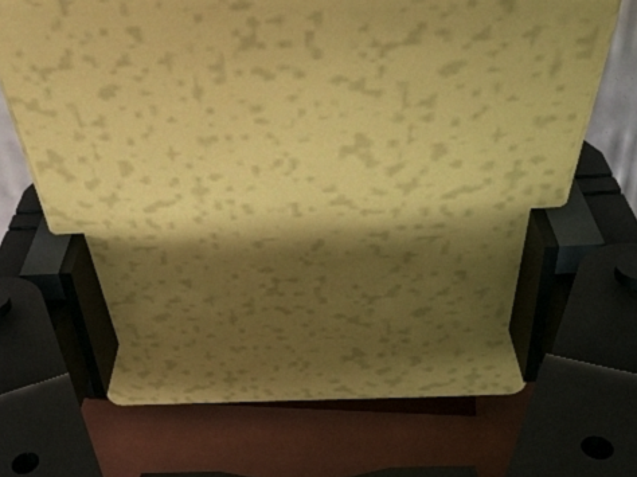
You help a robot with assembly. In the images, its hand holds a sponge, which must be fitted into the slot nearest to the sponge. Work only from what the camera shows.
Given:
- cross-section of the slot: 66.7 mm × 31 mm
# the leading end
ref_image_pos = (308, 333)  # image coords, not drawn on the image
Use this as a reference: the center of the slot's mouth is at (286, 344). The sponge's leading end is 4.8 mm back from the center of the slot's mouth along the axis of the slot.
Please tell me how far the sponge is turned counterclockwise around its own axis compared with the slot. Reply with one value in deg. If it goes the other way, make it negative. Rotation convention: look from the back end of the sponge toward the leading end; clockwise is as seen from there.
6
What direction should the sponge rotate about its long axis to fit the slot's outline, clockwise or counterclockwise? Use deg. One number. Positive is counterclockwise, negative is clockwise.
-6
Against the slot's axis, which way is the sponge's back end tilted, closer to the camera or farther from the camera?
closer
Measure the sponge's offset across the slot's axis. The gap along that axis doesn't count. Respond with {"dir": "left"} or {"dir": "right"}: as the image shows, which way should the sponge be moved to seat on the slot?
{"dir": "left"}
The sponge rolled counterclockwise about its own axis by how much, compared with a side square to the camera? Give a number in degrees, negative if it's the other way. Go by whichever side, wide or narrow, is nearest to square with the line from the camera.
-2
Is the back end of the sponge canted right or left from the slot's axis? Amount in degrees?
0 degrees
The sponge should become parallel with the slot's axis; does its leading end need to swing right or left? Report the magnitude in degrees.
0 degrees
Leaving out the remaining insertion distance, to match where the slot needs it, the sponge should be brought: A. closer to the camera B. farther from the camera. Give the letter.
B
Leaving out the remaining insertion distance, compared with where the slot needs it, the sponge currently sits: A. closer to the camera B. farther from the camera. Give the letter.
A
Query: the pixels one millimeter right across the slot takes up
5.7
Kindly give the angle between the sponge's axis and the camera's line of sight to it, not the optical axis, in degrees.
42
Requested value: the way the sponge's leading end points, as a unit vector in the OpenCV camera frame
[0.12, 0.67, 0.73]
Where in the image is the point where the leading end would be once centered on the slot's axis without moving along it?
(284, 323)
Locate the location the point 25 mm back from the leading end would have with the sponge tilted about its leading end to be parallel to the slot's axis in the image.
(299, 208)
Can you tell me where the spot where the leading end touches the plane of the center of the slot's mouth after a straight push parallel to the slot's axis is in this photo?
(310, 353)
